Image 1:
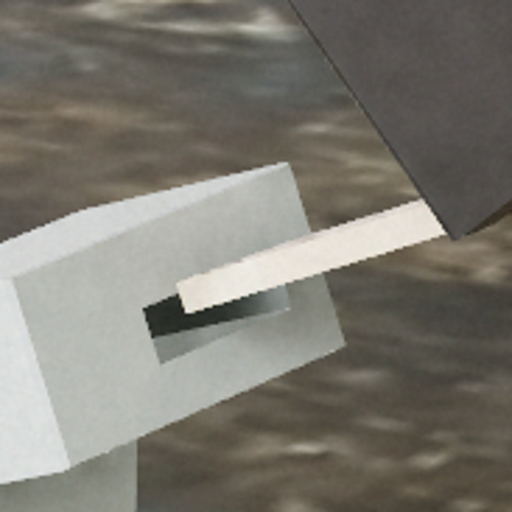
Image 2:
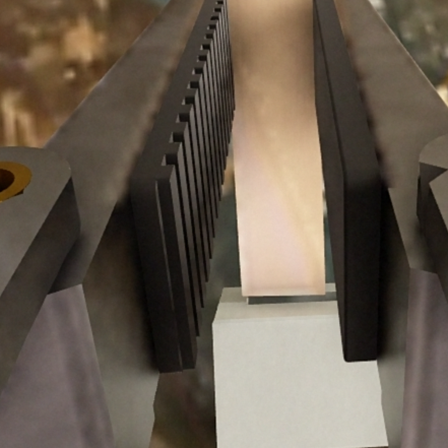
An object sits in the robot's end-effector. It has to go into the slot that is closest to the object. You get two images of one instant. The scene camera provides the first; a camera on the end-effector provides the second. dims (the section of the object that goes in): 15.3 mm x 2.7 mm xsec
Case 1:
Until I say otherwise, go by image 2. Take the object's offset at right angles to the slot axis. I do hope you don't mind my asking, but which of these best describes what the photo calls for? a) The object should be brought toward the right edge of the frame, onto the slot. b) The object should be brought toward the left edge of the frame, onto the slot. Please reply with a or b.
a
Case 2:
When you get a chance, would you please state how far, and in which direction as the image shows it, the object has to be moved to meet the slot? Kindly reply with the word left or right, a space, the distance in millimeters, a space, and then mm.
right 1.8 mm
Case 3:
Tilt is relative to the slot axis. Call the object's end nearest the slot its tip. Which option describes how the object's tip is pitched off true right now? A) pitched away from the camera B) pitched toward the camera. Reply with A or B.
A
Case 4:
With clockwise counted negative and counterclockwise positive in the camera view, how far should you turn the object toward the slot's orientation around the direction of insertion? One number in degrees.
+2°
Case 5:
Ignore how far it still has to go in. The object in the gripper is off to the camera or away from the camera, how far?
To the camera, 1.9 mm.
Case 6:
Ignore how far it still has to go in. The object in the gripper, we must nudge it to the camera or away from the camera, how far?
Away from the camera, 1.9 mm.
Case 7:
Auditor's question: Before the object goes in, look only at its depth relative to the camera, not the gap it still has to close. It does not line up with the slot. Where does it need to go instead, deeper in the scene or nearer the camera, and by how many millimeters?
Deeper in the scene, 1.9 mm
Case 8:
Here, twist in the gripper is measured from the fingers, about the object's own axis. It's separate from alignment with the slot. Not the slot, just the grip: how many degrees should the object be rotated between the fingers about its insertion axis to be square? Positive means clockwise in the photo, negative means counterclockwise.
-2°
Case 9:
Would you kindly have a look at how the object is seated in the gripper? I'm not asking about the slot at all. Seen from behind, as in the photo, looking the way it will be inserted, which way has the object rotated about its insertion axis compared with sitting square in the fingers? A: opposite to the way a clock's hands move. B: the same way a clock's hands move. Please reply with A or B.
B
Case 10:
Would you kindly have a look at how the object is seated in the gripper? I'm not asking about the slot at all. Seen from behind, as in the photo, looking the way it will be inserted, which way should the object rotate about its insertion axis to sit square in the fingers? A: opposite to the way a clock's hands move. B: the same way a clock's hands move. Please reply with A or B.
A
